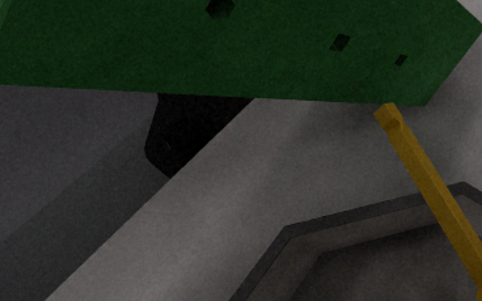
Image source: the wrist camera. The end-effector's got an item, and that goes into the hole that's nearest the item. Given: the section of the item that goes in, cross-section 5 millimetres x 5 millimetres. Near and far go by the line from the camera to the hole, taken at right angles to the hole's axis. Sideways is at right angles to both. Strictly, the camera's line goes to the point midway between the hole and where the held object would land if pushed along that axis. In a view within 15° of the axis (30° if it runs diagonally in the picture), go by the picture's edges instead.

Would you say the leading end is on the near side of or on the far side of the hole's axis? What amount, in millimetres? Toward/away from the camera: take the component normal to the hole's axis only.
Far side, 7 mm
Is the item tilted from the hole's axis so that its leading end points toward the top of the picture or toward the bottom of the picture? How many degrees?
Up, 13 degrees
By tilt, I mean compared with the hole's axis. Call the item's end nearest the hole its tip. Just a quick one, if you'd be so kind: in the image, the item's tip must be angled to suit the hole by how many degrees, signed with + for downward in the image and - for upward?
+13°
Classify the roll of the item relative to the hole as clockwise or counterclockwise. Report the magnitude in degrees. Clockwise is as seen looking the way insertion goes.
Hard to tell from this view: probably between 20 degrees clockwise and 11 degrees counterclockwise. A closer look or another angle would help.
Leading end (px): [383, 107]
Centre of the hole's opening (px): [340, 43]
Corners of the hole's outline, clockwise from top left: [339, 33], [351, 37], [340, 52], [328, 49]
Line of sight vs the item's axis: 72 degrees
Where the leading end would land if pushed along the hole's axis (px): [338, 63]
